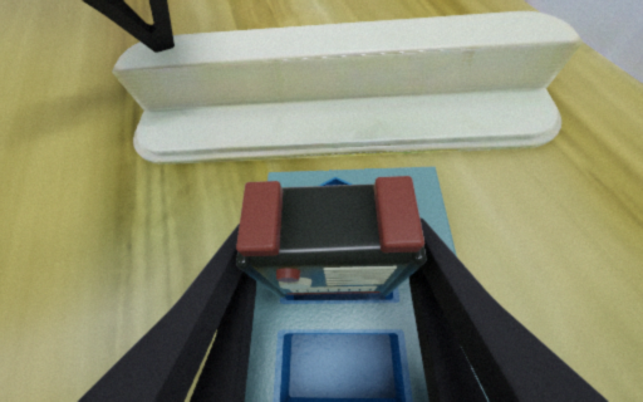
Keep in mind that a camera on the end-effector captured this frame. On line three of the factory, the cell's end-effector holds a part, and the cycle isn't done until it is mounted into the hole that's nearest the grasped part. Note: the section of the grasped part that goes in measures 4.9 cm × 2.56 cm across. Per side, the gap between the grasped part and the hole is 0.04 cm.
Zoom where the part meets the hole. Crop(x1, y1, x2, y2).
crop(200, 140, 390, 330)
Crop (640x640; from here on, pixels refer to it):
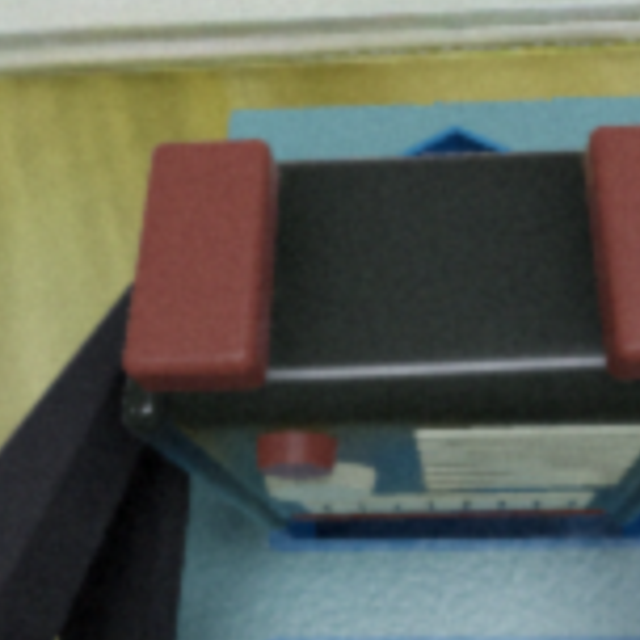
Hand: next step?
Shift the part 2.6 mm right. Then guide it straight in.
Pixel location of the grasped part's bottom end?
(445, 433)
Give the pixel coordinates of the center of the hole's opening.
(464, 442)
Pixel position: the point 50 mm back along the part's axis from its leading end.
(435, 304)
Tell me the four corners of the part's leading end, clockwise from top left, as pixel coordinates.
(279, 352), (610, 343), (631, 523), (269, 530)
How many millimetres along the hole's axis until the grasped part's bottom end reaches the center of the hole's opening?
Hard to tell when looking along the axis: probably 0 to 13 mm. A side view would help.
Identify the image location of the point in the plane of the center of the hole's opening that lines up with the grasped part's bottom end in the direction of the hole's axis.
(446, 441)
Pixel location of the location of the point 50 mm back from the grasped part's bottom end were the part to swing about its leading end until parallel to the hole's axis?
(430, 298)
